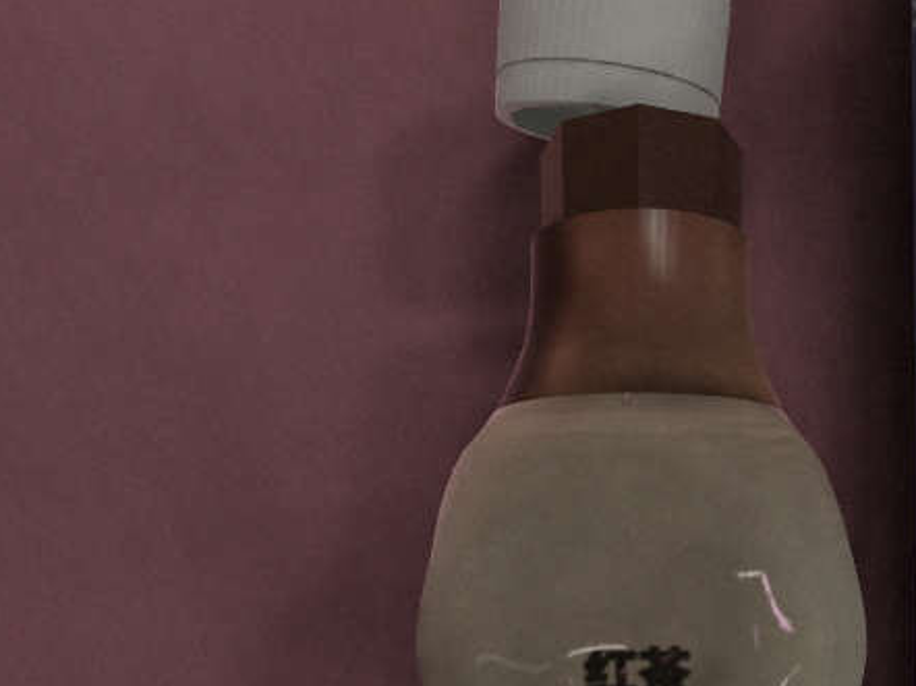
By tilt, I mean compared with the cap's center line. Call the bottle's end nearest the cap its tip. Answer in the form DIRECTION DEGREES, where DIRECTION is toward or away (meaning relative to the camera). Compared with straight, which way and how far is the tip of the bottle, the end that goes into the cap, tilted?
away 12.5
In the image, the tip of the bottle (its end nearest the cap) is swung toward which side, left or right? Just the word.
left
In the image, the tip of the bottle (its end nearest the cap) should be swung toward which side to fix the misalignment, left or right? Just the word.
right
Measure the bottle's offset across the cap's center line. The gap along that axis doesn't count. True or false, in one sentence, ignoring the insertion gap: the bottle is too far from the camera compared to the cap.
False, it is not too far from the camera.
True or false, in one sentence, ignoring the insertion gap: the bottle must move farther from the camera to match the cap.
True, it must move farther from the camera.
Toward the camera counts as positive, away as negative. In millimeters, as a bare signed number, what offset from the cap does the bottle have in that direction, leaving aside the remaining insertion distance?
17.0
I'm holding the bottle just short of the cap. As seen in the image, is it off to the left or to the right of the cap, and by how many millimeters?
To the right, 5.0 mm
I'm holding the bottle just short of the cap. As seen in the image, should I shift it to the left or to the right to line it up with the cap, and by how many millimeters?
To the left, 5.0 mm
